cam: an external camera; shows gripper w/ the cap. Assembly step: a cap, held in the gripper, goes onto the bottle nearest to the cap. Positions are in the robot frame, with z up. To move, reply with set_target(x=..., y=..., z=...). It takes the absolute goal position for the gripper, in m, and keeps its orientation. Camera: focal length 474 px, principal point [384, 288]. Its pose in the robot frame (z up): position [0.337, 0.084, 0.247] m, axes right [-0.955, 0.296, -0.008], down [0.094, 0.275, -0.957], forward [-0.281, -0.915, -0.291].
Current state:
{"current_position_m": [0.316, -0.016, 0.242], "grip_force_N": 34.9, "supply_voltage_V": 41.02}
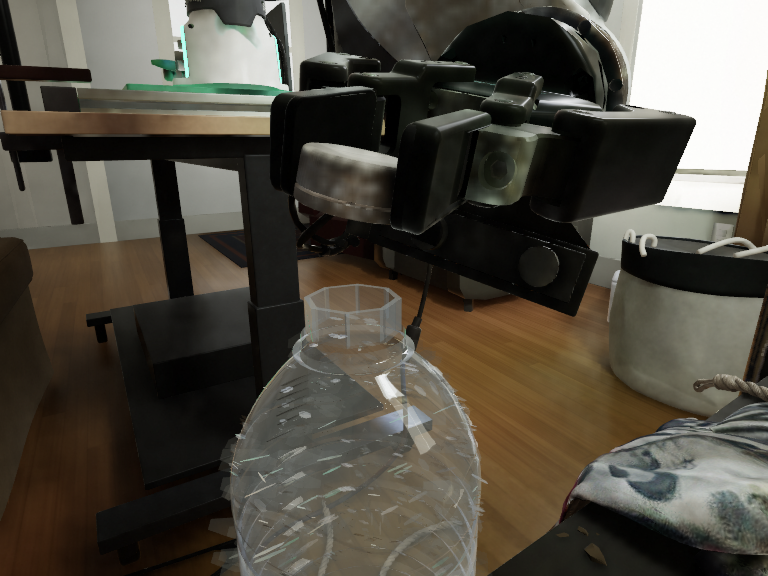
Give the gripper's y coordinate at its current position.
-0.016
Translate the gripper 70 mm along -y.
set_target(x=0.316, y=-0.086, z=0.242)
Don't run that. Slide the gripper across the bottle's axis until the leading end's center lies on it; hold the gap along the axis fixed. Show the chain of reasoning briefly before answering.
Now at [0.316, -0.016, 0.242]
Move by [0.002, 0.005, 0.000]
x: 0.316 + 0.002 = 0.318
y: -0.016 + 0.005 = -0.011
z: 0.242 + 0.000 = 0.242
=> set_target(x=0.318, y=-0.011, z=0.242)
